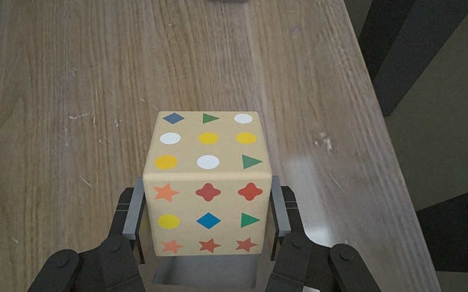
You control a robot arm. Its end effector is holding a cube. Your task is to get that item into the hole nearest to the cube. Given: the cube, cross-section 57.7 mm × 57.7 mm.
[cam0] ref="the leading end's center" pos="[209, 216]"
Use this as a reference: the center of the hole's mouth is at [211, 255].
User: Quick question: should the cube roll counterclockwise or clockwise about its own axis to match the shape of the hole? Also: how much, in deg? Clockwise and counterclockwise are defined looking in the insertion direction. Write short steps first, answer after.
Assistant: Across its leading end, its midline runs from [161, 217] to [256, 215]
Matched to the hole, that would run from [163, 211] to [256, 221]
So it's rolled about 10° counterclockwise
So: clockwise, 10°

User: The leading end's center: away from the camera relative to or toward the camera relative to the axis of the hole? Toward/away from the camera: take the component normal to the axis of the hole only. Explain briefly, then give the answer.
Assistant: Leading end at [209, 216], hole at [211, 255]
Gap along the axis ≈ 28.7 mm
Pushed straight in, it lands at [211, 258]
Its miss has a component of 2.7 px toward the camera
Scale that way ≈ 0.92 px/mm
Offset = 2.7 / 0.92 = 2.9 mm
So: toward

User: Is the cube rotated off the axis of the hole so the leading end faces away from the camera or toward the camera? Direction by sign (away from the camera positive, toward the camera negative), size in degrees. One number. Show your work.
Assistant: If it were straight, the cube would be seen about 63° from end-on
It's seen about 42° from end-on
Its tail end leans 63 - 42 = 21° toward the camera, so its leading end points away from the camera
So: 21

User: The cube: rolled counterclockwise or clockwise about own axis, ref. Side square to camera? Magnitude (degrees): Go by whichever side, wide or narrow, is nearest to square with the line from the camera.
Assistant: clockwise, 1°

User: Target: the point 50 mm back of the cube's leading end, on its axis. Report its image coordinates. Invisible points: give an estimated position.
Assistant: [208, 150]

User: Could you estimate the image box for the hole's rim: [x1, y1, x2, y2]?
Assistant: [149, 230, 259, 289]

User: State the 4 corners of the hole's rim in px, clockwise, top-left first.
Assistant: [178, 230], [259, 232], [255, 289], [149, 283]

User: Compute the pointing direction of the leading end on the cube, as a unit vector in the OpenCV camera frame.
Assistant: [-0.04, 0.81, 0.59]

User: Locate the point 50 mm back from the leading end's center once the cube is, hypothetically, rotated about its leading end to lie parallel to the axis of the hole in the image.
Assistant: [205, 136]
